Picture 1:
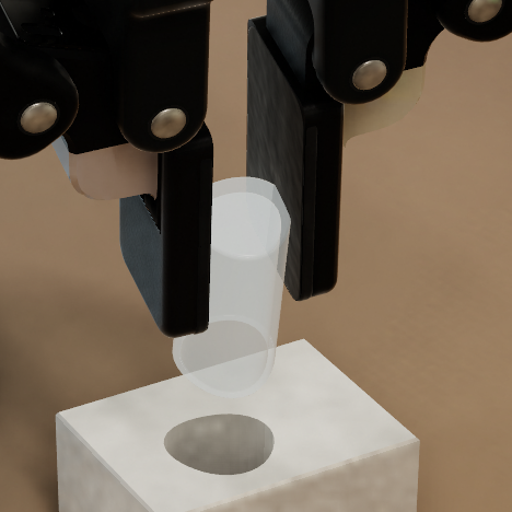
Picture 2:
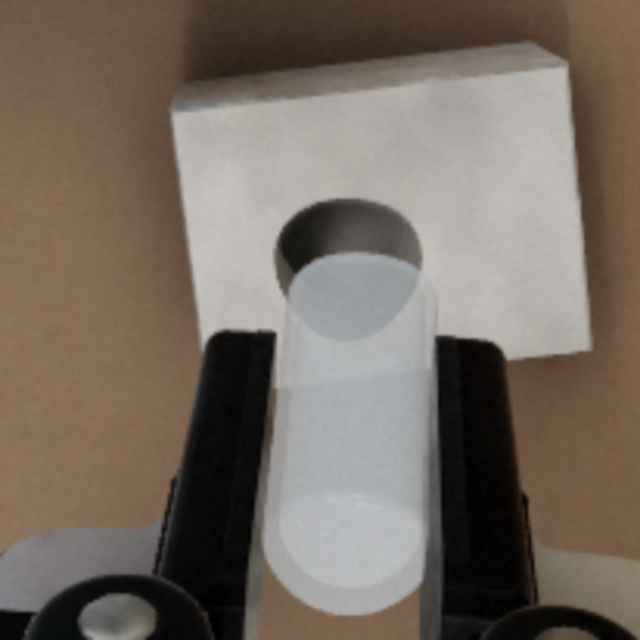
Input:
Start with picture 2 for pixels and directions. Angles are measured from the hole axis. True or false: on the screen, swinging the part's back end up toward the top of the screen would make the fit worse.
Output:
False

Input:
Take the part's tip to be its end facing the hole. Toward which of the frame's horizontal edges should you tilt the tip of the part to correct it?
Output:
Toward the bottom edge

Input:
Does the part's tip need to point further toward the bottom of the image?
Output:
Yes

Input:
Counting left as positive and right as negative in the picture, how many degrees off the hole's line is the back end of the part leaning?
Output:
5°

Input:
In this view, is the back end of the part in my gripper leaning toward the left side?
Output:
Yes
